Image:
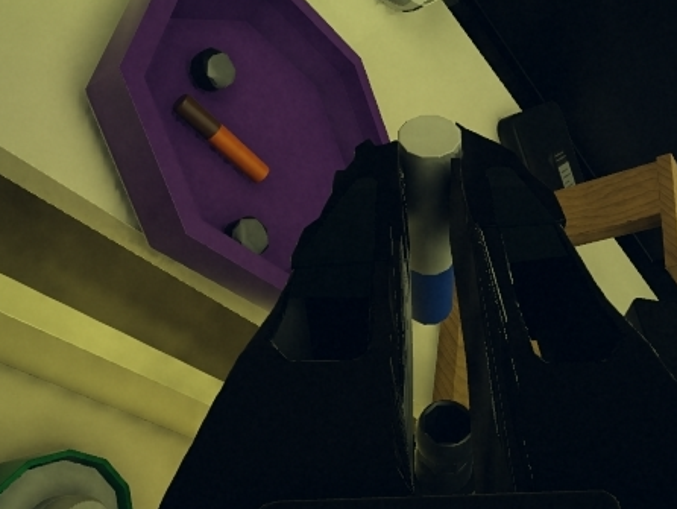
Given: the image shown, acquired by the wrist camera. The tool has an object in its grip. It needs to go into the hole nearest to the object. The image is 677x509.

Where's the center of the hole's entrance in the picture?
[446, 422]
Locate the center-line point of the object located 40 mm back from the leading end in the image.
[429, 155]
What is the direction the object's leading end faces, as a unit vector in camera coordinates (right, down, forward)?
[-0.03, 0.59, 0.80]
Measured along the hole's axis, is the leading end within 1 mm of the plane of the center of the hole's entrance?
no
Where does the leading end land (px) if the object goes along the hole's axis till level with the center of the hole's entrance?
[426, 414]
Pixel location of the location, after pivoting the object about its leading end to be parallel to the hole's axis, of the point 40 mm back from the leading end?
[434, 123]
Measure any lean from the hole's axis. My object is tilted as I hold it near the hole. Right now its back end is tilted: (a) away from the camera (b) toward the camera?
b
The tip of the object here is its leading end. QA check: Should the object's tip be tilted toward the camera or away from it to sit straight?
The tip should be tilted 11° toward the camera.
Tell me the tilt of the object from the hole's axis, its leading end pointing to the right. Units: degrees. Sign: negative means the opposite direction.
1
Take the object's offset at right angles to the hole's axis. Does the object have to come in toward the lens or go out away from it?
in
